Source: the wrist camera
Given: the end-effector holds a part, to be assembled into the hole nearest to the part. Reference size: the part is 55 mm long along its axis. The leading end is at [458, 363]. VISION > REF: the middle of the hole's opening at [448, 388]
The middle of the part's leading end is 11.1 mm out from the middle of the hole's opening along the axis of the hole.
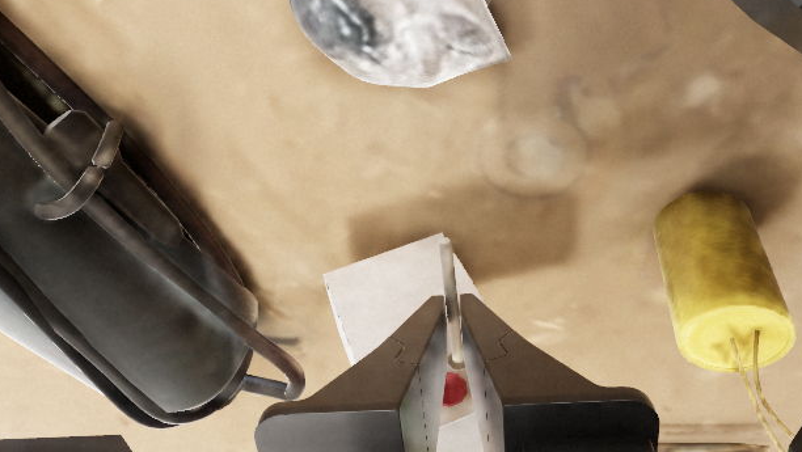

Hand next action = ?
Shift the part 4.5 mm to the left. Then slide it straight in.

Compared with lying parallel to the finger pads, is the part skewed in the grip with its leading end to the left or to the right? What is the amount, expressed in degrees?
0.8° right

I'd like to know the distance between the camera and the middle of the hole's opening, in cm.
23.0 cm

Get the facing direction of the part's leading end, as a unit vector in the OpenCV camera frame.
[0.11, 0.79, 0.60]

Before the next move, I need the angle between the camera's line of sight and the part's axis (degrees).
36.0

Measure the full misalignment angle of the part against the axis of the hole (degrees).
0.6
